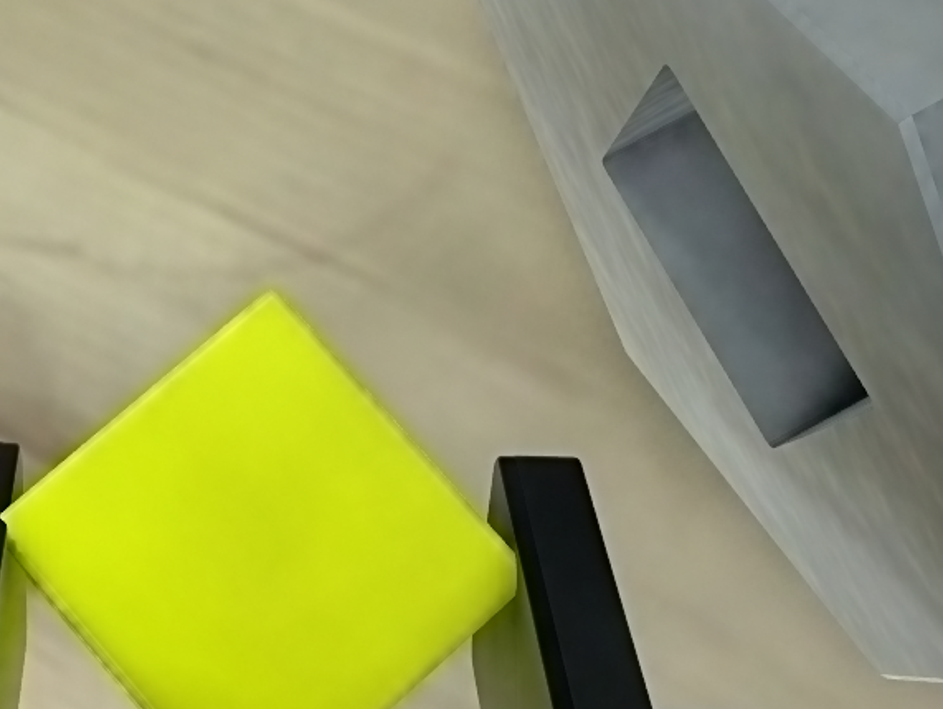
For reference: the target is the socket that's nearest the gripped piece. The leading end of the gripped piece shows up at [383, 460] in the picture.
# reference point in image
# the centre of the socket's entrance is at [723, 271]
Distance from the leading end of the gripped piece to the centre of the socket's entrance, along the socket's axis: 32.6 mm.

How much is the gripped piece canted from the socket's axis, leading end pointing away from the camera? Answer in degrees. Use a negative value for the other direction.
6
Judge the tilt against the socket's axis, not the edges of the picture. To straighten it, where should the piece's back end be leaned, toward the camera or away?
It should be leaned away from the camera.
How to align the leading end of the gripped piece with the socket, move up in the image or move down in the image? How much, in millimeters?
Up, 0.4 mm
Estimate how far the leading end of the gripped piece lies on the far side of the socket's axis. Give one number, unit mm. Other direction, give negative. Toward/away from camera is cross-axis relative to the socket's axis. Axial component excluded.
2.1
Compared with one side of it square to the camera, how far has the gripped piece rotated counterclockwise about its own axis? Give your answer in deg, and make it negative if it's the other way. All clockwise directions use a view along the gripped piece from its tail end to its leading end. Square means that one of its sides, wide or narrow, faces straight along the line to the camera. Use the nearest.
4
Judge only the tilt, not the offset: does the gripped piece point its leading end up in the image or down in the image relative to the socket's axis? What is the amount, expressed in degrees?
Up, 12 degrees
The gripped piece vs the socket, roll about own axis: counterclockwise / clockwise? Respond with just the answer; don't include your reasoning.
Counterclockwise
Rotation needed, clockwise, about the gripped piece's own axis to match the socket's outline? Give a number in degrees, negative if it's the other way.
2
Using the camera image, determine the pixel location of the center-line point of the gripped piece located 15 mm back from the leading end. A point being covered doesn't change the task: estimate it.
[248, 577]
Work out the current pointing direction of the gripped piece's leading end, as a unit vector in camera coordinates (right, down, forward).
[0.75, -0.63, 0.19]
